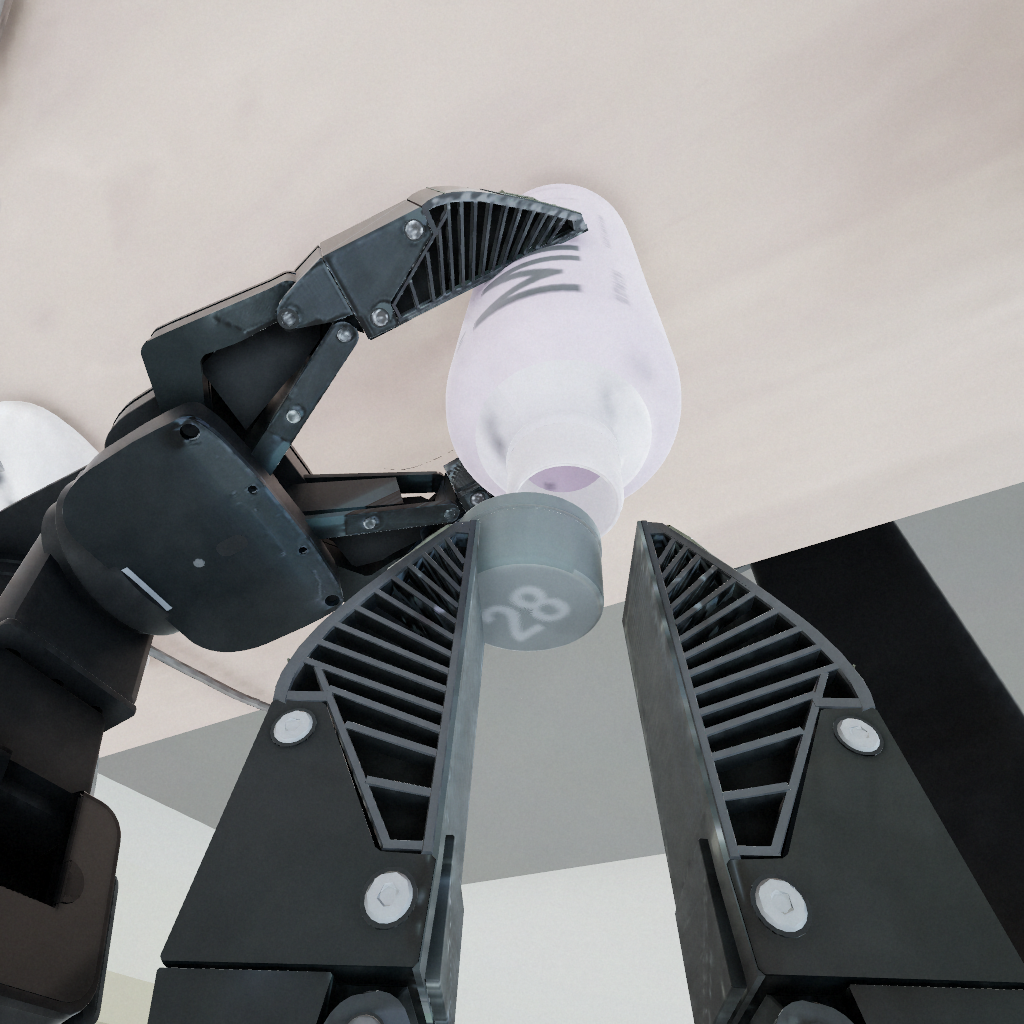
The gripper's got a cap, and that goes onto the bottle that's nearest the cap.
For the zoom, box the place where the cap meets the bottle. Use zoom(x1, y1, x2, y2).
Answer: zoom(380, 360, 660, 640)
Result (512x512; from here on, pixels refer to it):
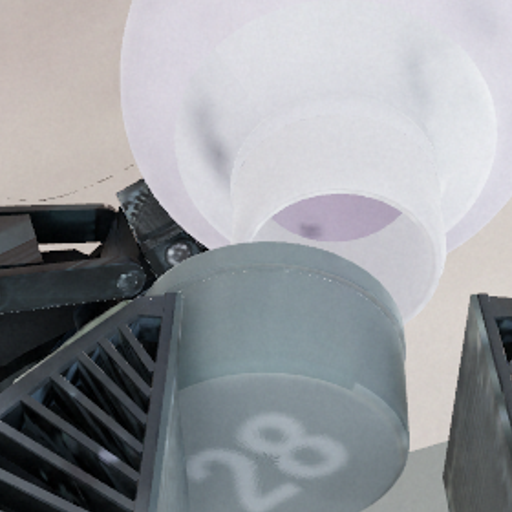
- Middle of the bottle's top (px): (337, 269)
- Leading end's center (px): (268, 336)
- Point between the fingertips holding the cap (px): (269, 386)
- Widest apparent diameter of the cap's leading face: 270 px
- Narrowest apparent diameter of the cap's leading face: 181 px
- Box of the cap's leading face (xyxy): [134, 237, 403, 419]
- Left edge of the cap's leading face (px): (134, 337)
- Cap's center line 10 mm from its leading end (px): (267, 405)
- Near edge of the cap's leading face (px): (265, 237)
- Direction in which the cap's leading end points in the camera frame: [0.03, -0.71, 0.71]
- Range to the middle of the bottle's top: 12.6 cm
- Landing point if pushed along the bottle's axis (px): (270, 293)
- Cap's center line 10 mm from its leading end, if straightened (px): (265, 400)
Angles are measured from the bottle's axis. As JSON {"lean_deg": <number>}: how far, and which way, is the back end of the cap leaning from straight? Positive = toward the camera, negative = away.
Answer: {"lean_deg": -5}
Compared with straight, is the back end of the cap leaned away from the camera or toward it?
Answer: Away from the camera
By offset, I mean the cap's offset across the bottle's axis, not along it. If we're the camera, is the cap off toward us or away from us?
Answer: away from us
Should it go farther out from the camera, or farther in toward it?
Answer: Farther in toward the camera, 3.7 mm.
